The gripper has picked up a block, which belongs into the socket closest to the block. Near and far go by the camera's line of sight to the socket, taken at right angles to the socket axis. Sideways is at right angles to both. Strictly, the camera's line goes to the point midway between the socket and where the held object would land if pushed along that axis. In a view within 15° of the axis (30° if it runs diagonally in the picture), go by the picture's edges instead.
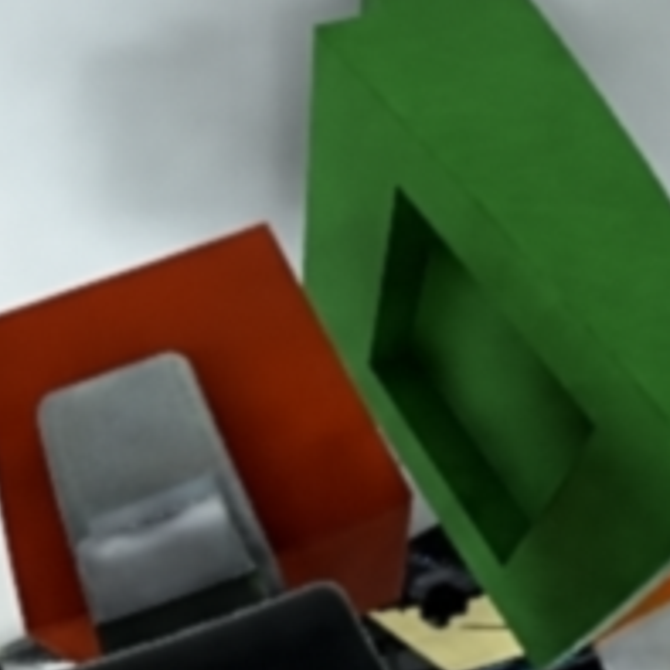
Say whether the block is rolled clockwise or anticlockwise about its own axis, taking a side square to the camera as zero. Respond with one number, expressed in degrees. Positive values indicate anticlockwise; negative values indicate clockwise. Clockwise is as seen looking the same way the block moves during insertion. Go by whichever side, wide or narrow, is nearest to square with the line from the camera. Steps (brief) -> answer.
Across its leading end, its midline runs from [283, 311] to [407, 557]
Square to the camera, that would run from [282, 283] to [397, 564]
So it's rolled about 27° anticlockwise
Answer: 27
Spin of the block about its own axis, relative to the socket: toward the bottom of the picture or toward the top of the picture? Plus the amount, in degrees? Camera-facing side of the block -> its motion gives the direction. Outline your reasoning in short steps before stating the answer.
Across its leading end, its midline runs from [283, 311] to [407, 557]
Matched to the socket, that would run from [283, 312] to [407, 557]
So it's rolled about 0°
Answer: 0 degrees
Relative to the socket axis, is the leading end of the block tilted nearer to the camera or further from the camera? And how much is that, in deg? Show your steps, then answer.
If it were straight, the block would be seen about 73° from end-on
It's seen about 81° from end-on
Its tail end leans 81 - 73 = 8° further from the camera, so its leading end points nearer to the camera
Answer: nearer, 8 degrees
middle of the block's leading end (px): [339, 424]
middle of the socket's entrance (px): [455, 389]
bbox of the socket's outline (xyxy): [367, 182, 596, 569]
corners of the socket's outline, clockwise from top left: [396, 182], [596, 426], [502, 569], [367, 364]
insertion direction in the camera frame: [0.91, -0.26, 0.32]
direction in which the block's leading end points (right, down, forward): [0.93, -0.31, 0.20]
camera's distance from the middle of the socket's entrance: 14.1 cm
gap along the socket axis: 22.1 mm
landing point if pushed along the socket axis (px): [451, 377]
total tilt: 8 degrees
